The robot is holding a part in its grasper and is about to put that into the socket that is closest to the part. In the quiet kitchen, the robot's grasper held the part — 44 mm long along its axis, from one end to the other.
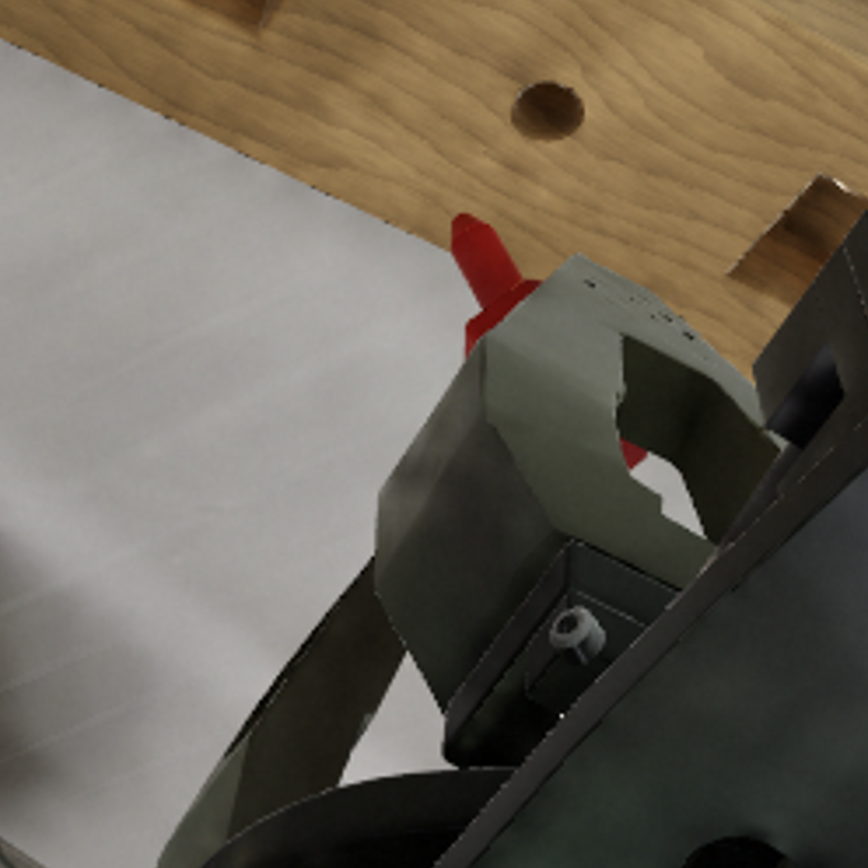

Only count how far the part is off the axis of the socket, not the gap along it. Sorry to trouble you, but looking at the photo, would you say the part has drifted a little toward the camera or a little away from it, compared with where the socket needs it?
away
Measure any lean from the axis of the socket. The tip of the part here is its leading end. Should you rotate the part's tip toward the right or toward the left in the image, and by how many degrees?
Toward the right, 24°
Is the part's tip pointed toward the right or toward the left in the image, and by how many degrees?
Toward the left, 24°
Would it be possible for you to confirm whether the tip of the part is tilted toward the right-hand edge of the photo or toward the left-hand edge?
It is tilted toward the left-hand edge.
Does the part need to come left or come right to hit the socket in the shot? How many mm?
Right, 12 mm
